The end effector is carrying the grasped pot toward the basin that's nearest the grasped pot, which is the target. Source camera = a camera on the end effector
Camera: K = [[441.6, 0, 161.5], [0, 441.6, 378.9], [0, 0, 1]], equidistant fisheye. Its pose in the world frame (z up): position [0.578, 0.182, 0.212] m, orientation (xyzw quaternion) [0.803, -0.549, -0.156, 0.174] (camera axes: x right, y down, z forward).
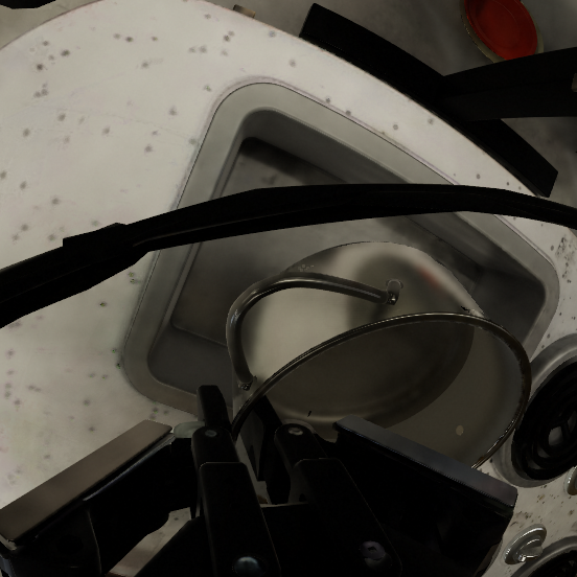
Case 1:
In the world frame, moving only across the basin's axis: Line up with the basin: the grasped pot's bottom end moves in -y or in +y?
-y
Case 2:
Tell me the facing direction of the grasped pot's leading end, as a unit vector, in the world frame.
[0.33, 0.11, -0.94]
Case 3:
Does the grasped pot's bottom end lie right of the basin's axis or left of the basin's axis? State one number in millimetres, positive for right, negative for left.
-28.4
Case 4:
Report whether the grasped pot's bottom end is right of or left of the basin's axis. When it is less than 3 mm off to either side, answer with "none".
left
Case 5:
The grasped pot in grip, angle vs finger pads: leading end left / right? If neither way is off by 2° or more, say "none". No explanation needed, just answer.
right
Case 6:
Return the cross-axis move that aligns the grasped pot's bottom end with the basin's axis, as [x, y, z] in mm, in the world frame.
[6.2, -28.0, 0.0]
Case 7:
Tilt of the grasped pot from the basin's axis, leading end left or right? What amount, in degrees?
0°
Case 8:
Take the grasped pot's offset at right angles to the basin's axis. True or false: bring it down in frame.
True
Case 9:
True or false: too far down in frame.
False
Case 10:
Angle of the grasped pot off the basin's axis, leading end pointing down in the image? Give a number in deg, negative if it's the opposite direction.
-20
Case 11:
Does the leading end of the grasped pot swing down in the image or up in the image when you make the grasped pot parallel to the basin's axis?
down
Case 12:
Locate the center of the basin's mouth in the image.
(376, 326)
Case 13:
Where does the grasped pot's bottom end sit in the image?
(351, 340)
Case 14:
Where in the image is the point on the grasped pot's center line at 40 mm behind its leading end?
(372, 404)
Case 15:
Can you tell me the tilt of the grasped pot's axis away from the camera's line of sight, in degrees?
45°
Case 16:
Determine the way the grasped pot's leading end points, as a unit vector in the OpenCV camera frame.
[0.06, -0.73, 0.68]
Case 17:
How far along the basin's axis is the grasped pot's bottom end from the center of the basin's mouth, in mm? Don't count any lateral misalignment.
34.4 mm
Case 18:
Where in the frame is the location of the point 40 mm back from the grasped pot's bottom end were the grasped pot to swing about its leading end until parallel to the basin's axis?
(382, 377)
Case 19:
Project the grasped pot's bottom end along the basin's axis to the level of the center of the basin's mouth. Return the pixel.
(331, 316)
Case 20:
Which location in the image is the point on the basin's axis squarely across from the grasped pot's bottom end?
(400, 350)
